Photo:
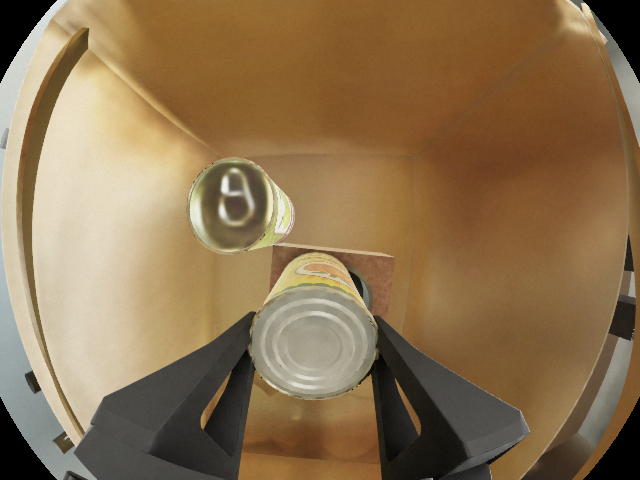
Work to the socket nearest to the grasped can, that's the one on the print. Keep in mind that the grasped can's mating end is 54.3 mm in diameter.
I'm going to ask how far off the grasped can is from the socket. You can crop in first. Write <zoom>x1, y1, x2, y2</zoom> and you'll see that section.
<zoom>200, 180, 420, 400</zoom>
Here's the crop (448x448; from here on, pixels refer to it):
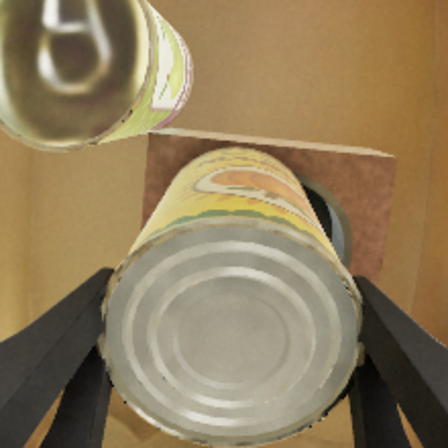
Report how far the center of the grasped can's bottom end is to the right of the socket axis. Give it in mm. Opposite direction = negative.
-14
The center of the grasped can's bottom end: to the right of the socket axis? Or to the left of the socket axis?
Left
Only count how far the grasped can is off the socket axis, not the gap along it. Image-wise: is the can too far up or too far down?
Too far up
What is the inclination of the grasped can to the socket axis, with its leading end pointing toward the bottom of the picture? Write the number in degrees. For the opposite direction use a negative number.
-4
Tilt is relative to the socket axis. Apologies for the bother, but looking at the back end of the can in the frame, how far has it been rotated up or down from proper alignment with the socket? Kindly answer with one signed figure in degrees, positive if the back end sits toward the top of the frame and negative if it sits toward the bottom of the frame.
-4°
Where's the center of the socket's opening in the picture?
(272, 250)
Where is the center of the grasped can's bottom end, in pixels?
(235, 220)
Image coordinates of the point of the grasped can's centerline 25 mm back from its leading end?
(234, 243)
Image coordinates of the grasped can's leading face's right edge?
(310, 220)
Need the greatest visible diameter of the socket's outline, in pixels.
145
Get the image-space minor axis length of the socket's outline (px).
137
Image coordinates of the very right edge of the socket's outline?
(344, 248)
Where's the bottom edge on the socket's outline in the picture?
(271, 316)
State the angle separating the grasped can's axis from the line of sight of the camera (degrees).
17
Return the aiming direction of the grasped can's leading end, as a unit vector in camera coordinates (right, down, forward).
[-0.01, -0.10, 1.00]
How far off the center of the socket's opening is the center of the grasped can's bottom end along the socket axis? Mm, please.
Unclear from this far: about 0 to 17 mm. A closer look would help.
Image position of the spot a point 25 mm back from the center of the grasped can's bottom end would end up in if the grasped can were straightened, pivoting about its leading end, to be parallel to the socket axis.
(233, 238)
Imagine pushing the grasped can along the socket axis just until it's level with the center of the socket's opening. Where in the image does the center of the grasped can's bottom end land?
(236, 216)
